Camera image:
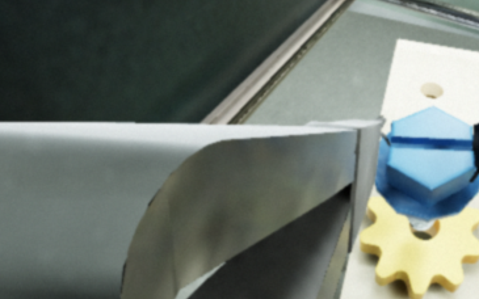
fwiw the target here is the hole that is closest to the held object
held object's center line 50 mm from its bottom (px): (431, 158)
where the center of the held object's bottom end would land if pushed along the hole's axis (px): (417, 232)
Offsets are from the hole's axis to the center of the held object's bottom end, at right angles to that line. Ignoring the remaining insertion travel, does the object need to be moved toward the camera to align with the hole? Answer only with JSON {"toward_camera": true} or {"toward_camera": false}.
{"toward_camera": false}
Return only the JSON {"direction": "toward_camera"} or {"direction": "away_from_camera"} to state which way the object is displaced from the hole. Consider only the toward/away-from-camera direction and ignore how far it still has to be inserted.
{"direction": "toward_camera"}
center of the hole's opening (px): (424, 224)
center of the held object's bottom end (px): (422, 217)
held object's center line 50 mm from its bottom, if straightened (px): (443, 138)
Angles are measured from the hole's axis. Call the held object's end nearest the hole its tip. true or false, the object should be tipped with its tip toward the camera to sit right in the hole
true
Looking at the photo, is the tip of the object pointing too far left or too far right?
It's pointing too far right.
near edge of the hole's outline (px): (420, 239)
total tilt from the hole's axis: 9.3°
